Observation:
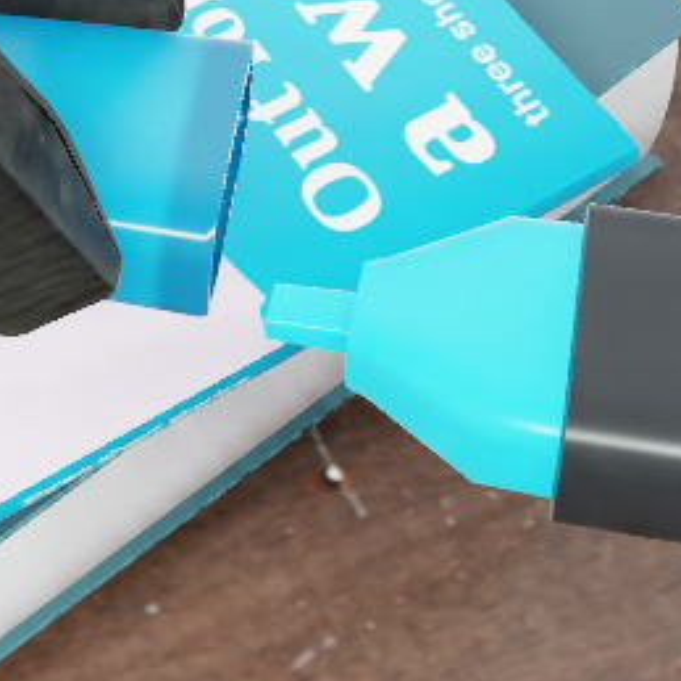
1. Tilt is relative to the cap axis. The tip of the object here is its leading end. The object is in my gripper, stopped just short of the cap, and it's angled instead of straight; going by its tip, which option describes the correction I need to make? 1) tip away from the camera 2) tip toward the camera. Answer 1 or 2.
2
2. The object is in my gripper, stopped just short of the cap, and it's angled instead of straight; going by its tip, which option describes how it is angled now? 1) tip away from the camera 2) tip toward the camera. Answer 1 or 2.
1
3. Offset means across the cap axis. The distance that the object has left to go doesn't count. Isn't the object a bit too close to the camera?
Yes
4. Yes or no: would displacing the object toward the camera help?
No
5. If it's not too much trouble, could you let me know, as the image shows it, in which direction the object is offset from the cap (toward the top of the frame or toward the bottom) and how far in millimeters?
Toward the bottom of the frame, 11 mm
